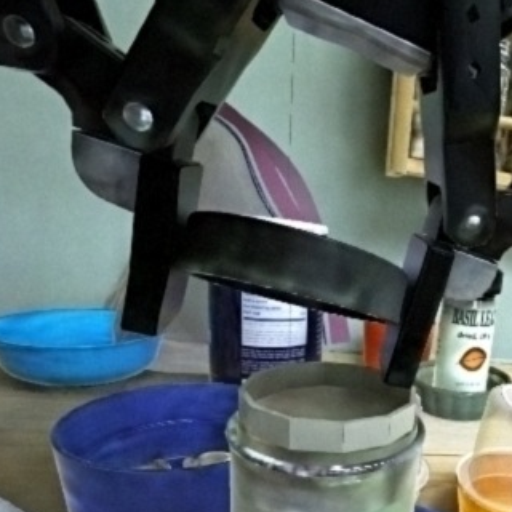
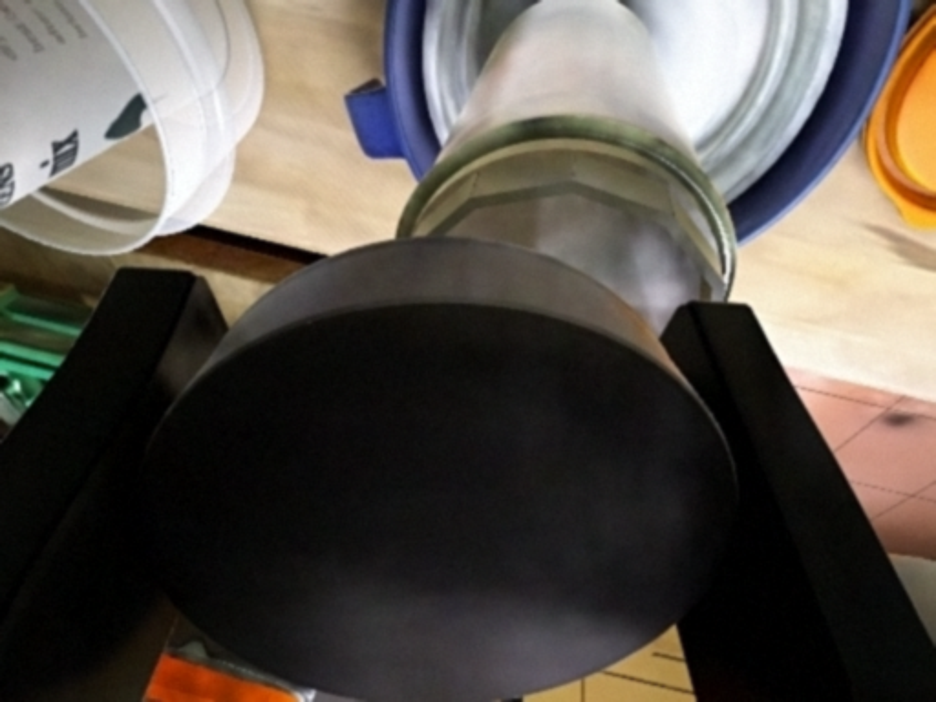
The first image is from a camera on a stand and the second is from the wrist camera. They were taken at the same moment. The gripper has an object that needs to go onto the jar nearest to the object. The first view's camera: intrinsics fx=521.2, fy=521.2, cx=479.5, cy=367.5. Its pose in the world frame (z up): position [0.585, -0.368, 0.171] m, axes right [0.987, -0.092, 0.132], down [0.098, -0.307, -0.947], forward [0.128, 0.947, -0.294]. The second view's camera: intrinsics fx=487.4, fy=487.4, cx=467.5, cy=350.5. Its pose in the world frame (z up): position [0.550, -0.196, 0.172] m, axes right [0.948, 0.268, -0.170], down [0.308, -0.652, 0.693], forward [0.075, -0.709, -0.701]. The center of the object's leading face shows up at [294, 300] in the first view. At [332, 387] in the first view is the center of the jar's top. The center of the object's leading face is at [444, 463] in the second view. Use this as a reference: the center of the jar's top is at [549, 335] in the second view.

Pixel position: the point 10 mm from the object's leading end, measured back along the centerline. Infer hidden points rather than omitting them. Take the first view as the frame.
[303, 259]

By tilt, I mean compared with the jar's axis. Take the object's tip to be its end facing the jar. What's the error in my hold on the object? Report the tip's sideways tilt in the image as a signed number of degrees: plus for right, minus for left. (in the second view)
-10.7°

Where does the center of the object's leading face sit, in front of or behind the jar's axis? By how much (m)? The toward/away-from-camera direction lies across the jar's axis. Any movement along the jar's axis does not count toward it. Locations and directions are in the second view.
0.001 m behind

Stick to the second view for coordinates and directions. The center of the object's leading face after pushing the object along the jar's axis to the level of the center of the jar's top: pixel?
[477, 327]

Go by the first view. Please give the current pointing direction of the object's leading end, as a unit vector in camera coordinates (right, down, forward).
[-0.22, 0.97, -0.01]

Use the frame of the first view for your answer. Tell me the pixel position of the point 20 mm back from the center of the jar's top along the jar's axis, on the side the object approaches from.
[336, 311]

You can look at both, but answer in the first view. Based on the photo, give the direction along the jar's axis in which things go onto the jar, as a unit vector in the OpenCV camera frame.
[-0.13, 0.95, 0.29]

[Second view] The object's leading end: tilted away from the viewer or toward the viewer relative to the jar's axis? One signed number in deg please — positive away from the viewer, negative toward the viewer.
14.9

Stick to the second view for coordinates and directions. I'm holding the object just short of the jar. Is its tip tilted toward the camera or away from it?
Away from the camera.

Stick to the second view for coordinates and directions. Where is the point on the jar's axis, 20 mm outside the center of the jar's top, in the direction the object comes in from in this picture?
[539, 459]

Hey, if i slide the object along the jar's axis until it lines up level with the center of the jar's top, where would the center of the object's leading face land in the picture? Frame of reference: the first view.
[291, 388]

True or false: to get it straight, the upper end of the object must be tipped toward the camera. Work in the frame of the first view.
True
